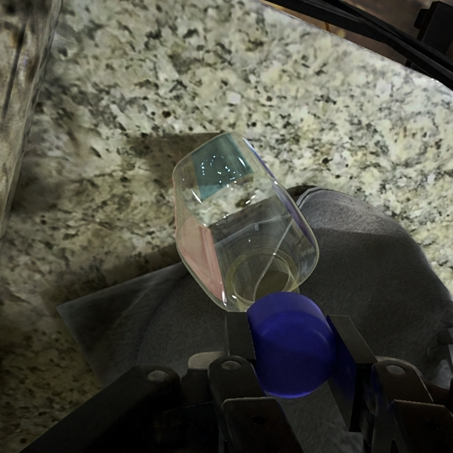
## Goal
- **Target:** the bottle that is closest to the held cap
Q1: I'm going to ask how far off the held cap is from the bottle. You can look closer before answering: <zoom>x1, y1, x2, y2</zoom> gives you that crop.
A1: <zoom>200, 230, 380, 410</zoom>
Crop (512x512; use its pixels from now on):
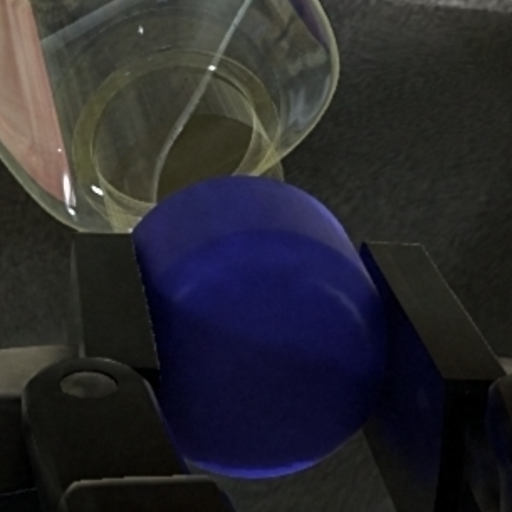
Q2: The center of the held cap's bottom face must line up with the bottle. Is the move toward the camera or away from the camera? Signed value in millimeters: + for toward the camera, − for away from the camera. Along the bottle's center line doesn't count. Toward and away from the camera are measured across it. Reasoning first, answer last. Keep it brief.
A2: Leading end at (234,291), bottle at (196,195)
Gap along the axis ≈ 22.9 mm
Pushed straight on, it lands at (199,197)
Its miss has a component of 3.1 px away from the camera
Scale that way ≈ 6.06 px/mm
Offset = 3.1 / 6.06 = 0.5 mm
So: +0.5
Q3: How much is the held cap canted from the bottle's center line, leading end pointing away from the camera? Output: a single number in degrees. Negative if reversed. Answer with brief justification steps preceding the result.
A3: If it were straight, the held cap would be seen about 37° from end-on
It's seen about 28° from end-on
Its back end leans 37 - 28 = 9° toward the camera, so its leading end points away from the camera
So: +9
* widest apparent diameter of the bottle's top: 181 px
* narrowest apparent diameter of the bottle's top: 152 px
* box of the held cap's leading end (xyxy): [111, 174, 357, 403]
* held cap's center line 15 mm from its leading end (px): (256,350)
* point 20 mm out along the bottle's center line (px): (226,275)
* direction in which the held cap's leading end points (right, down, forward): [-0.05, -0.24, 0.97]
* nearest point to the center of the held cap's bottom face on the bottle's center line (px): (231,288)
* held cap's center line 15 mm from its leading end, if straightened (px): (263,366)
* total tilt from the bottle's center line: 9°
